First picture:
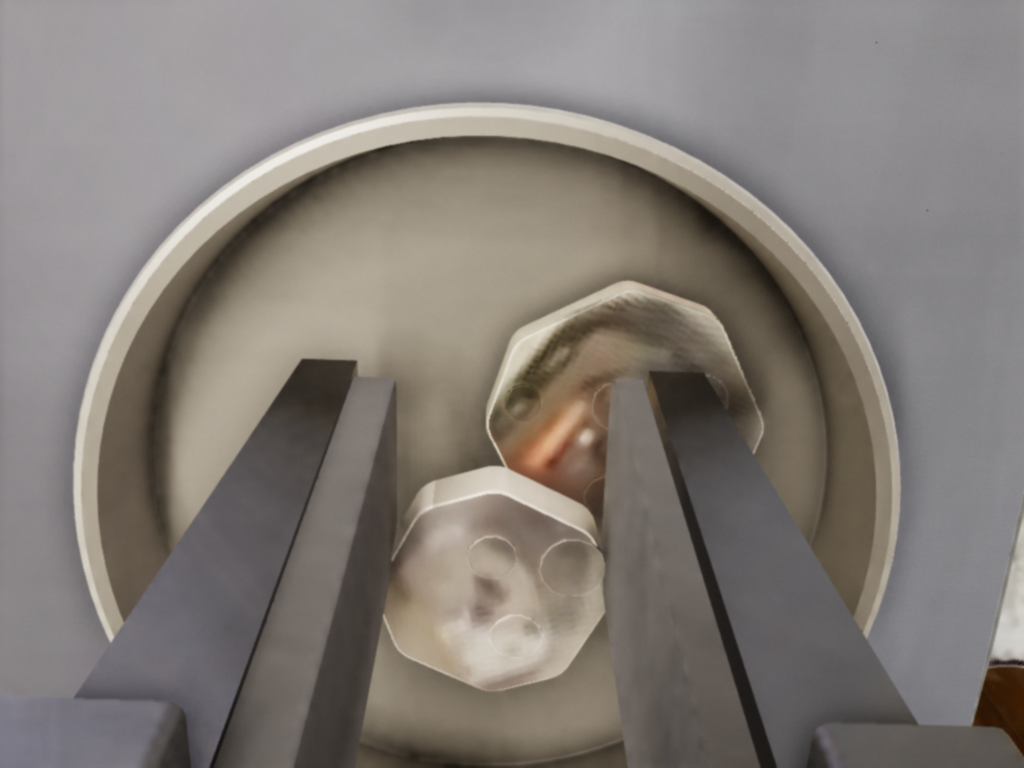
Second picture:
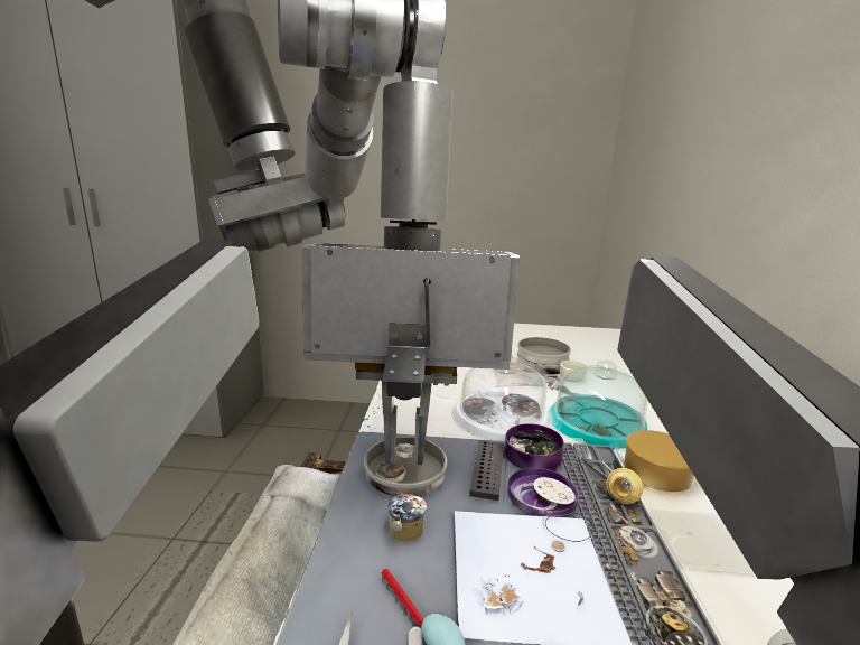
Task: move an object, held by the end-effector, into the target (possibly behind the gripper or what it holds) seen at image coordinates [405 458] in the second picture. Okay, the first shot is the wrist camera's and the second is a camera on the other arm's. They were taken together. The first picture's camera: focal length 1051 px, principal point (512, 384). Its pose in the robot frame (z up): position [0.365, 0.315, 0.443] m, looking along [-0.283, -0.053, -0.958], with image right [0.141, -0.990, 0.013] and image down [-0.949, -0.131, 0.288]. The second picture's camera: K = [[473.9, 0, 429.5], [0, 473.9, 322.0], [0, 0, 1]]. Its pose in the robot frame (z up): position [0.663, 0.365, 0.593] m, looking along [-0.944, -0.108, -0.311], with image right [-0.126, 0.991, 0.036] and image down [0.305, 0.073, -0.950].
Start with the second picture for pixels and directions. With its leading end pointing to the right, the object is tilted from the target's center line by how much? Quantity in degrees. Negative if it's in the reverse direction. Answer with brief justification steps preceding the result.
Leading end at (405, 452)
10 mm back along its center line: (405, 441)
If it were straight, that would be at (405, 442)
The difference has a component of 0.2 px to the right
At about 1.22 px/mm, that's 0.2 / 1.22 = 0.2 mm
Its tail end leans asin(0.2 / 10) = 1° that way, so its leading end points to the left
=> -1
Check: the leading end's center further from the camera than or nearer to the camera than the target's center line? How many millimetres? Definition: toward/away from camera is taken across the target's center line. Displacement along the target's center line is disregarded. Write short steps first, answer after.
The second picture: leading end at (405, 452), target at (405, 458)
The first picture: leading end at (494, 566), target at (489, 530)
Let g be the gap along the axis, d the offset away from the second picture's camera, and s the offset to the right in the second picture
s ≈ -0.4 mm
In the second picture it looks 4.6 mm out along the axis: 0.83 g + 0.56 d = 4.6
In the first picture it looks 2.7 mm out along the axis: 0.42 g + 0.91 d + 0.04 s = 2.7
Solving: g = 5.1 mm, d = 0.6 mm
=> Further, 0.6 mm
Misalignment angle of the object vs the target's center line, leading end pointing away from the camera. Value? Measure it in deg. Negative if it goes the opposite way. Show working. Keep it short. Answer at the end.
If it were straight, the object would be seen about 56° from end-on
It's seen about 63° from end-on
Its tail end leans 63 - 56 = 7° further from the camera, so its leading end points nearer to the camera
=> -7
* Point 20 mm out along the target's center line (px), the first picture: (486, 661)
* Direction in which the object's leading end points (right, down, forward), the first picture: [0.00, -0.39, 0.92]
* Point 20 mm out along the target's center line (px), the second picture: (406, 437)
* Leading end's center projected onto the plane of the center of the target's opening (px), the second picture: (405, 457)
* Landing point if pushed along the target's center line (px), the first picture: (494, 538)
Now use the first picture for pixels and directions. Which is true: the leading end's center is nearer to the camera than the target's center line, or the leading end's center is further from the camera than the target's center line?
Further
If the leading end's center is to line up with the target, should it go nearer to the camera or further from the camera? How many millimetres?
Nearer, 0.7 mm
